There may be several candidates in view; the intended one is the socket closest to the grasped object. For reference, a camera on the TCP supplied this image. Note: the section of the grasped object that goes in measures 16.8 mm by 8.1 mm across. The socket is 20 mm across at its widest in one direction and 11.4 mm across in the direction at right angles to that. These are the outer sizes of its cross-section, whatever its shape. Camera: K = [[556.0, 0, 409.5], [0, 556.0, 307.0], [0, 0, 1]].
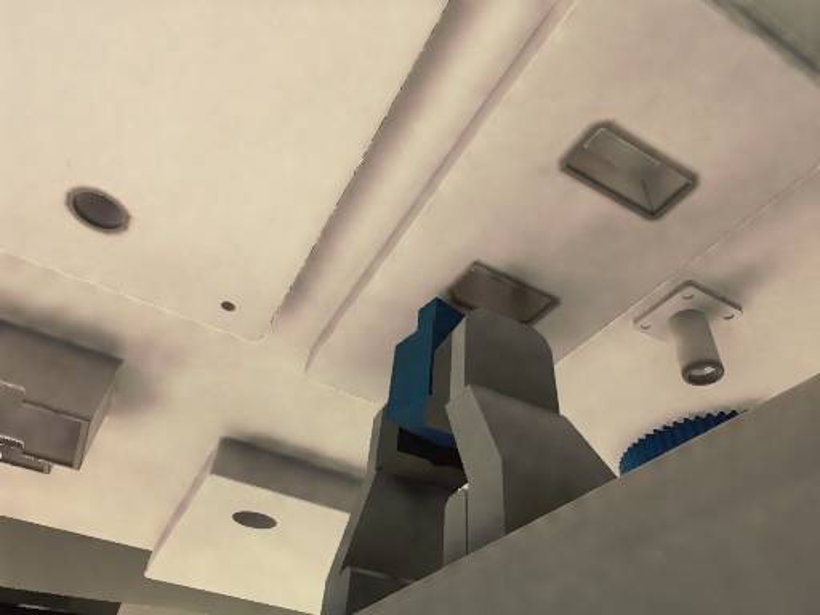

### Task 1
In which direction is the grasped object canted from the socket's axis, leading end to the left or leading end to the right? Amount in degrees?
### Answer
0°
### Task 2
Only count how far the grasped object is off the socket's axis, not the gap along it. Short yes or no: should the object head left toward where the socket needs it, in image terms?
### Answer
No
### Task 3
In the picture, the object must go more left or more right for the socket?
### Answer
More right
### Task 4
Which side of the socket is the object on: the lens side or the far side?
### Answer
the far side
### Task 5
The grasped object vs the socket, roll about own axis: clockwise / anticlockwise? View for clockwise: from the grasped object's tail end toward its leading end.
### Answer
Clockwise
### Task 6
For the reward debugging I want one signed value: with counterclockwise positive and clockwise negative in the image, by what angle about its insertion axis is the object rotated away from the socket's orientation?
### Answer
-11°
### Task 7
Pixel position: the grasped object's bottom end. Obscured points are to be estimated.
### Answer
(453, 323)
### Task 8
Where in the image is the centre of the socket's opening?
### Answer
(500, 299)
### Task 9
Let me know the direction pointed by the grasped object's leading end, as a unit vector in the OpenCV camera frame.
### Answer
[0.09, -0.74, 0.67]
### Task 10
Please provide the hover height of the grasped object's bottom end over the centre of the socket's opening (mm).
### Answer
3.6 mm
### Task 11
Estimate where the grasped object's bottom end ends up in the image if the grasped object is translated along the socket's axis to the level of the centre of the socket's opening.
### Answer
(453, 311)
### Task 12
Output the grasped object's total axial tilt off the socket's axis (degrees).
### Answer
0°
